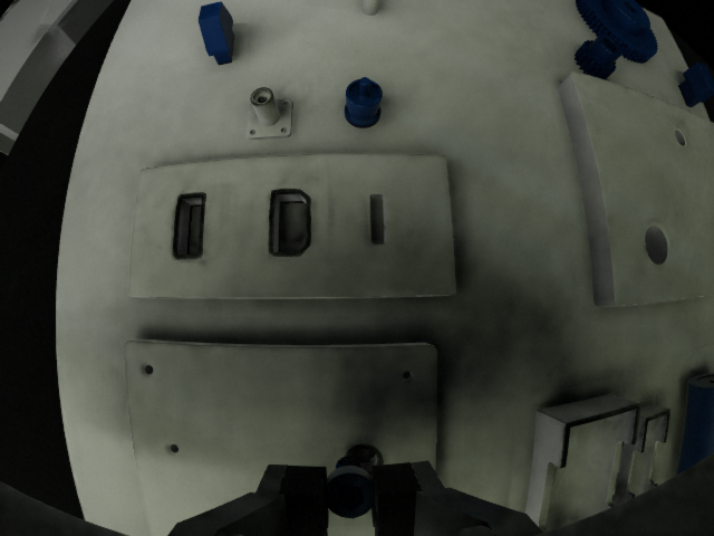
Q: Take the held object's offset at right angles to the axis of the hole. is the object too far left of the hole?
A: yes
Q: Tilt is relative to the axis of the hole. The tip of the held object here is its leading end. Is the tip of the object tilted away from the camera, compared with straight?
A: Yes
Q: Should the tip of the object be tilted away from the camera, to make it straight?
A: No
